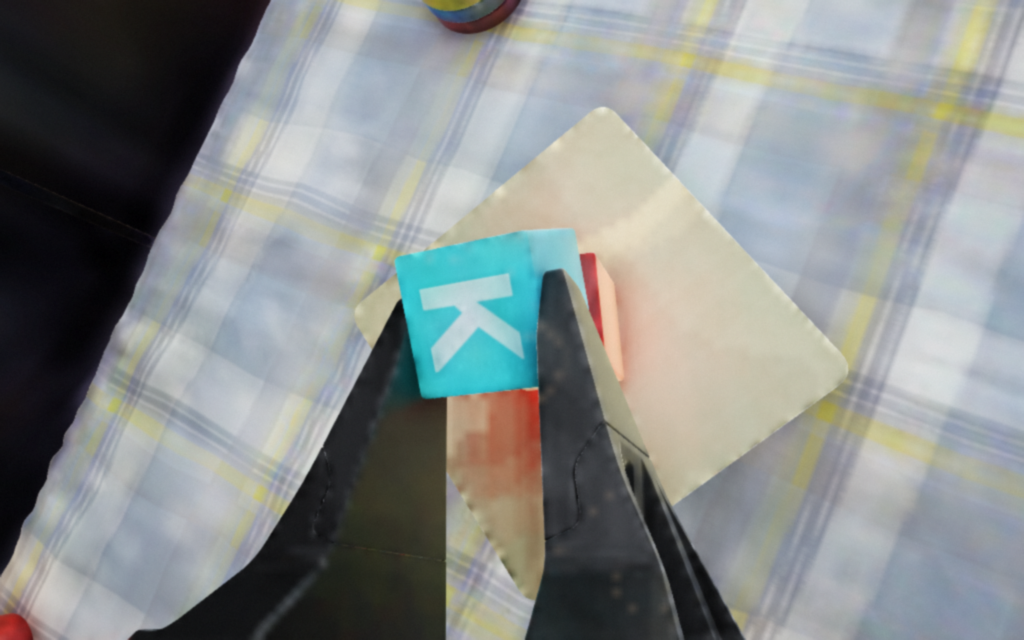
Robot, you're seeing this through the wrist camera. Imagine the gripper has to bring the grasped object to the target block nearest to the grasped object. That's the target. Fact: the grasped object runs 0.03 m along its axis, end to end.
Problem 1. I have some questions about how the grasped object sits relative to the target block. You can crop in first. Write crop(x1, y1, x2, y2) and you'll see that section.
crop(420, 190, 660, 430)
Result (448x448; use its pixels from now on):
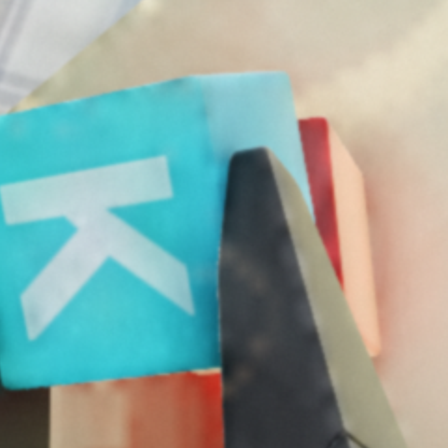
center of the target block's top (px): (228, 233)
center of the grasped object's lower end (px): (201, 207)
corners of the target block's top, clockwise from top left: (118, 146), (325, 111), (348, 328), (131, 354)
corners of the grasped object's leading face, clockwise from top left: (77, 112), (290, 68), (332, 308), (120, 333)
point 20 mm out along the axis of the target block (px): (184, 197)
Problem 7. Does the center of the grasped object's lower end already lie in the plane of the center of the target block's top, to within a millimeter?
no
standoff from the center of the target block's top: 13.9 mm
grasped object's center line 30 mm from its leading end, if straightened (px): (117, 138)
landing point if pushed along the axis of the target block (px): (230, 231)
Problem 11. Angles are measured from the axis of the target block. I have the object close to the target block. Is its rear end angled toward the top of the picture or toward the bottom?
Bottom
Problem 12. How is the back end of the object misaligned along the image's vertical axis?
Tilted down
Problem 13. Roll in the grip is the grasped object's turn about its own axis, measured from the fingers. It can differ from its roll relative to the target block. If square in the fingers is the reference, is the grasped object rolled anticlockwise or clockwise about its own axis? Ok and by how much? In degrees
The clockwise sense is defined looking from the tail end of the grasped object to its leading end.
clockwise, 1°
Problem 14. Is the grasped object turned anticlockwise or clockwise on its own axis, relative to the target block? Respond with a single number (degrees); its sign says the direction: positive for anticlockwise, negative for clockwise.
0
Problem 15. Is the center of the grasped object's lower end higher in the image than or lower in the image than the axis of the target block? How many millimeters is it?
higher, 0.3 mm
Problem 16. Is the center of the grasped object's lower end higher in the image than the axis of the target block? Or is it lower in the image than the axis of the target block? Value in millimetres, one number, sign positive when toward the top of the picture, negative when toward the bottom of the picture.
0.3
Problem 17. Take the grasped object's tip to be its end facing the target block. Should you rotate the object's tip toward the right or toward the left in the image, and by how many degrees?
Toward the left, 6°
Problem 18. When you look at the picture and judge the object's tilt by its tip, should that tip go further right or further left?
The tip should go further left.
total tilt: 21°
